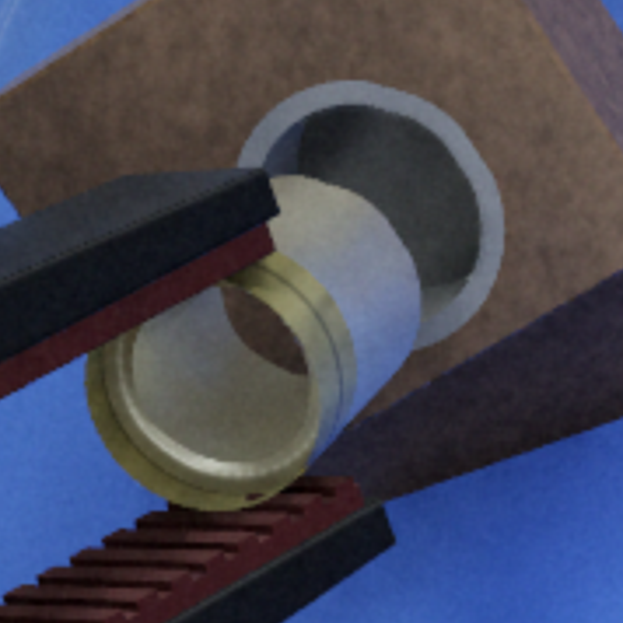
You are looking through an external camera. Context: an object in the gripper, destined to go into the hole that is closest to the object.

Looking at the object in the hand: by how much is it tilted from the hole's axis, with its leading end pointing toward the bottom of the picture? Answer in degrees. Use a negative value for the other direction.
0
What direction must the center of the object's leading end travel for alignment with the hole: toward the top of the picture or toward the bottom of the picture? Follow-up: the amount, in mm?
1.6 mm down
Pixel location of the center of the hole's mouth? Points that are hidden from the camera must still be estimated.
[367, 218]
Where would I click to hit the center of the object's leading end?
[307, 290]
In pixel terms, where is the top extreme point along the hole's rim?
[365, 104]
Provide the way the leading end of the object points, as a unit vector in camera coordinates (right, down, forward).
[0.28, -0.36, 0.89]
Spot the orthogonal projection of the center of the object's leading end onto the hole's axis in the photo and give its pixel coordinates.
[282, 302]
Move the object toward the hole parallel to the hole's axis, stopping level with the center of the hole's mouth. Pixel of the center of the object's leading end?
[391, 205]
